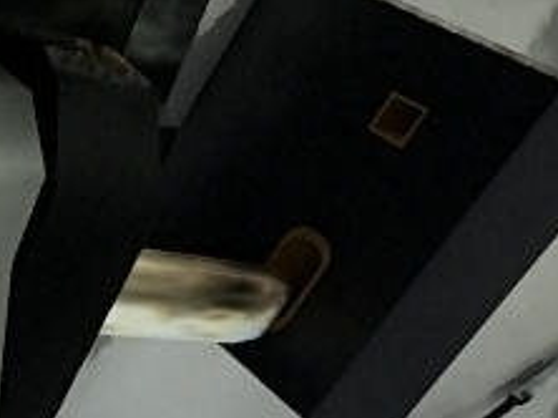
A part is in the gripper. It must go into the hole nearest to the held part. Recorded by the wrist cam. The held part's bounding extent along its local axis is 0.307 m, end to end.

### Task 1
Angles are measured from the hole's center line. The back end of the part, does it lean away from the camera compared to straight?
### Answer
No

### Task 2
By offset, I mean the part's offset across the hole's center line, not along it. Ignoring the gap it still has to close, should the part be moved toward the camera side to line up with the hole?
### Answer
Yes

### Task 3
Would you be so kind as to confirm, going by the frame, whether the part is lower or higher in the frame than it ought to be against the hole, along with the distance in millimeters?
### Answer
Lower, 6.7 mm

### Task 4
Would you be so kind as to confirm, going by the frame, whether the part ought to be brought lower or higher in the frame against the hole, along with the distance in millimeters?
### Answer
Higher, 6.7 mm

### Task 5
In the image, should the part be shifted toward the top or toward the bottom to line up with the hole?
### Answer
Toward the top
